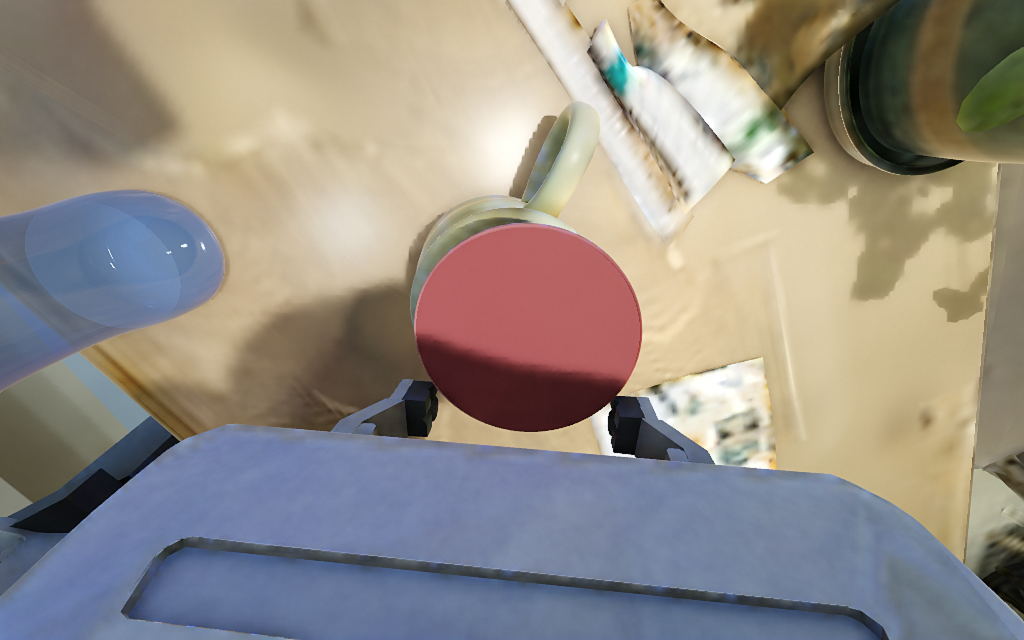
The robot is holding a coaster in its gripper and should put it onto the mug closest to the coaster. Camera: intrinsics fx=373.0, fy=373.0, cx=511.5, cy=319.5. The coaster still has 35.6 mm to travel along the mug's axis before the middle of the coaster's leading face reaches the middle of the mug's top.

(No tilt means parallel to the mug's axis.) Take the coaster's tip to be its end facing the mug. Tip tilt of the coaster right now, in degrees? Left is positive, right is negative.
-12°
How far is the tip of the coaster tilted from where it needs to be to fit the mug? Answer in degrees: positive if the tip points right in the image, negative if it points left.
+12°
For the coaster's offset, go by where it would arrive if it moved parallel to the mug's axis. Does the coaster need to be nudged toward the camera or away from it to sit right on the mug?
Away from it
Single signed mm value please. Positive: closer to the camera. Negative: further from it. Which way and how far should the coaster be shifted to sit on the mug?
-4
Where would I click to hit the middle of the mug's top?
(512, 314)
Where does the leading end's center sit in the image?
(525, 336)
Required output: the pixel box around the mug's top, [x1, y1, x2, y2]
[415, 215, 604, 394]
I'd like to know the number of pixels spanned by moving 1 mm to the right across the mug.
2.0
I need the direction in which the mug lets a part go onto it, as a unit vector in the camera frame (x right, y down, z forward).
[-0.13, -0.38, 0.92]
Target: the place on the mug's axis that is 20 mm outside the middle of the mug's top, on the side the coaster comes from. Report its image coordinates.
(518, 330)
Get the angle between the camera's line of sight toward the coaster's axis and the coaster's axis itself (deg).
25
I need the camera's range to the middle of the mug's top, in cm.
18.4 cm
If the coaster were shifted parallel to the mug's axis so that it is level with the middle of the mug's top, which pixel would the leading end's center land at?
(513, 306)
